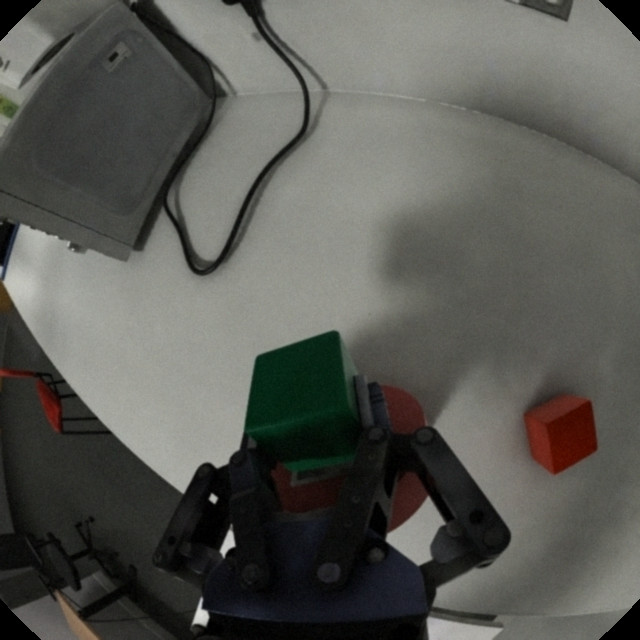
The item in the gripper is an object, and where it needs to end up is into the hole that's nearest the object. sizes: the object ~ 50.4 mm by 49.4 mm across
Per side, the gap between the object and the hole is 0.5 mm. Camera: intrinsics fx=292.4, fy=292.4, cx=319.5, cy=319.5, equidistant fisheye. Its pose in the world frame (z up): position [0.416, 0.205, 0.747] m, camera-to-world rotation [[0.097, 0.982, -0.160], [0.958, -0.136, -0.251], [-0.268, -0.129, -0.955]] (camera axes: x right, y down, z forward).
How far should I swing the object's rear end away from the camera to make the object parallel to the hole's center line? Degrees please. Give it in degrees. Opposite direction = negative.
18
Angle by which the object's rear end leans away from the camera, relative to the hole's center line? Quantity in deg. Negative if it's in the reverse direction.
-18
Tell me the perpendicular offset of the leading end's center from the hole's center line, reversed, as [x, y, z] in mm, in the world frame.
[-1.1, -2.3, -2.9]
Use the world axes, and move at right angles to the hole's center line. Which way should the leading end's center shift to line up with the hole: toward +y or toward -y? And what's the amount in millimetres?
2.3 mm -y
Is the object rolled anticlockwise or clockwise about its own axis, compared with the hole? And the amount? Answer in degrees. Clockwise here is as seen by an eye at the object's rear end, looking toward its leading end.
2° clockwise
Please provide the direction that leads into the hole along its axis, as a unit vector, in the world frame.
[0.83, 0.23, -0.50]
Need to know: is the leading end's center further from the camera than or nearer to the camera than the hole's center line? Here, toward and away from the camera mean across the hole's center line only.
nearer
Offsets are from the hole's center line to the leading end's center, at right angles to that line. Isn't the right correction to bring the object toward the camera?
No
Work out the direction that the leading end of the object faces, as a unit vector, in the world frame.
[0.67, 0.11, -0.73]
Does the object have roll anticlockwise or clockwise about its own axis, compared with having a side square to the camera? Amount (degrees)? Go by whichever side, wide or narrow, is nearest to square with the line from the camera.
27° clockwise
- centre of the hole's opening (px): [336, 440]
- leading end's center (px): [329, 428]
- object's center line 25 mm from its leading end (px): [313, 405]
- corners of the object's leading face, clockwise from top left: [293, 404], [363, 385], [376, 455], [291, 473]
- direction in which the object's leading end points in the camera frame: [0.37, 0.74, 0.57]
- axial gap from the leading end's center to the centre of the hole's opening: 13.8 mm
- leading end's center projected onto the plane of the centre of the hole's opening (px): [339, 443]
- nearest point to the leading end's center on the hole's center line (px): [327, 425]
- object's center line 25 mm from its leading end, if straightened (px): [310, 397]
